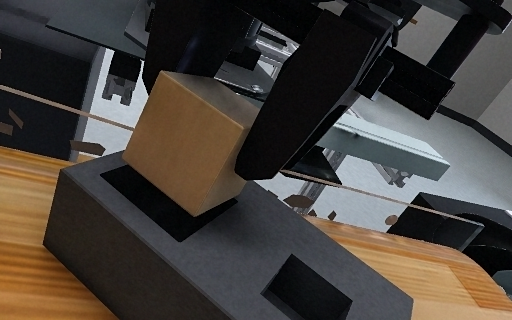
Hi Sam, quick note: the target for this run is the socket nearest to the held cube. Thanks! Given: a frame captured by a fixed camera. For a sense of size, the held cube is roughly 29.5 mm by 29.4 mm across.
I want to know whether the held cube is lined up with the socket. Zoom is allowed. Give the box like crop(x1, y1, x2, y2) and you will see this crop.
crop(0, 10, 310, 320)
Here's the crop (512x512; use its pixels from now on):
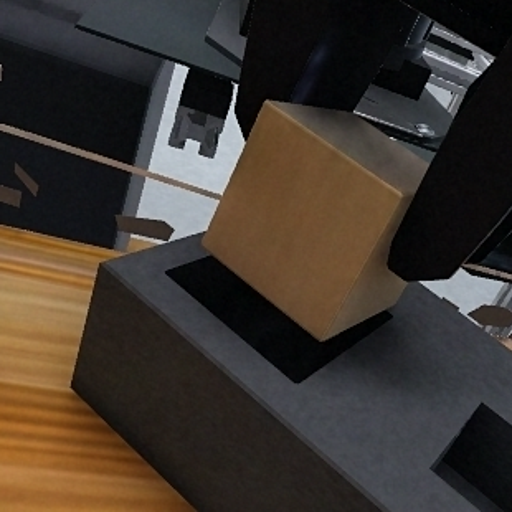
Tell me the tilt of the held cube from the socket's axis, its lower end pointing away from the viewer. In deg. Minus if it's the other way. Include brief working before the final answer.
If it were straight, the held cube would be seen about 56° from end-on
It's seen about 64° from end-on
Its top leans 64 - 56 = 8° away from the viewer, so its lower end points toward the viewer
So: -8
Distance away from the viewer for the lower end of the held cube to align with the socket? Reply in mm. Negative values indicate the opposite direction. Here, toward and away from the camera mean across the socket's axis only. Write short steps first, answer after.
Lower end at (304, 278), socket at (288, 296)
Gap along the axis ≈ 3.4 mm
Pushed straight in, it lands at (298, 291)
Its miss has a component of 8.3 px away from the viewer
Scale that way ≈ 3.03 px/mm
Offset = 8.3 / 3.03 = 2.7 mm
So: -2.7
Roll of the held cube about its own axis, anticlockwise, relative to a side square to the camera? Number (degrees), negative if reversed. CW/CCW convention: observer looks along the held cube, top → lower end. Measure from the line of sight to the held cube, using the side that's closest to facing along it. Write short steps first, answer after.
Across its lower end, its midline runs from (250, 236) to (362, 322)
Square to the camera, that would run from (235, 244) to (371, 311)
So it's rolled about 24° clockwise
So: -24
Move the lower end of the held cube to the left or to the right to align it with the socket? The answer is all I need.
left
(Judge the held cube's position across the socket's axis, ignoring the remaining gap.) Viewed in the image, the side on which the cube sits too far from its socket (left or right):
Right
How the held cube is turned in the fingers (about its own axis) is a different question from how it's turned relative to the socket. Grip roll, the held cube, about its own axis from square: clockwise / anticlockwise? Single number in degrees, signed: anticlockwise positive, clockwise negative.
1
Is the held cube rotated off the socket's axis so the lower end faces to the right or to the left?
left
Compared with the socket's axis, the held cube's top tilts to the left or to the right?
right
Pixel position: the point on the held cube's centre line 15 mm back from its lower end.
(338, 214)
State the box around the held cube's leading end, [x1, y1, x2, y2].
[197, 229, 394, 344]
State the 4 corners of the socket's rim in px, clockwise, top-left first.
(162, 271), (281, 230), (394, 316), (296, 385)
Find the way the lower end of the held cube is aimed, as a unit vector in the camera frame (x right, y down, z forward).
[-0.48, 0.82, 0.32]
